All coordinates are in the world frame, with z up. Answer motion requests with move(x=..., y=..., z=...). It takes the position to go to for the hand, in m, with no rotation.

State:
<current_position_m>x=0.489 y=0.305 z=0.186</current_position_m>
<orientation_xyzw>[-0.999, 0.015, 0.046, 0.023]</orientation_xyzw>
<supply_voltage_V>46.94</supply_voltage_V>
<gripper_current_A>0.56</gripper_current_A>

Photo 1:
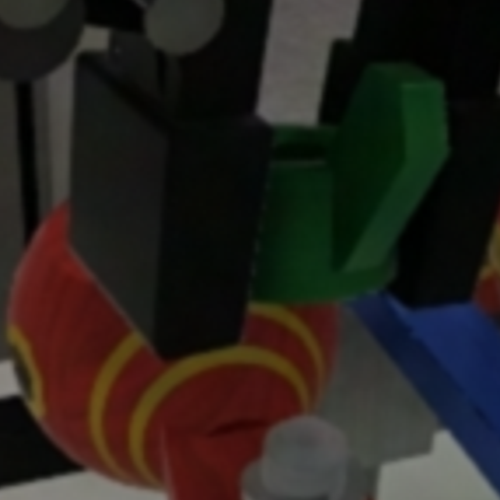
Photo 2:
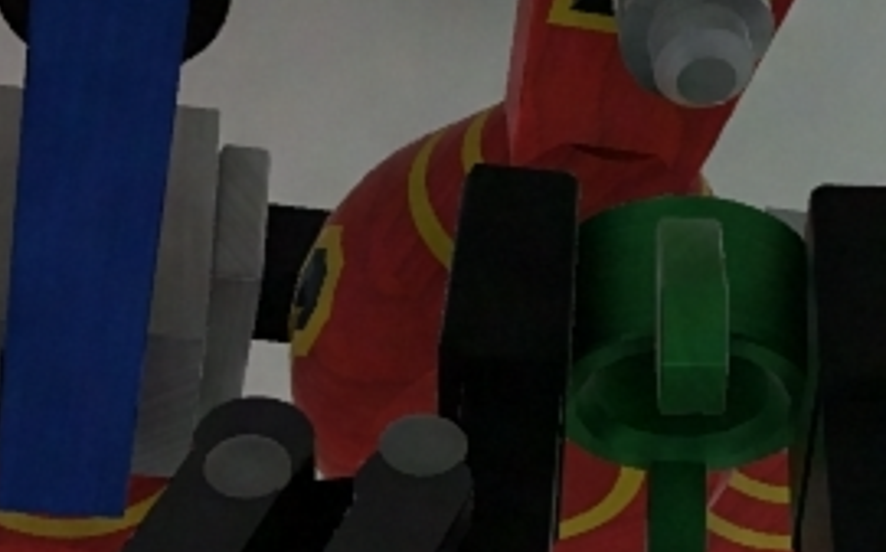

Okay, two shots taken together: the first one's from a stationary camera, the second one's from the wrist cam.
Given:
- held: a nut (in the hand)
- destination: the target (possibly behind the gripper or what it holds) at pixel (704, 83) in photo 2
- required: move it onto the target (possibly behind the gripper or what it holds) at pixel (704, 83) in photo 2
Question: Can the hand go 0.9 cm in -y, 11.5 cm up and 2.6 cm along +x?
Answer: move(x=0.515, y=0.296, z=0.301)
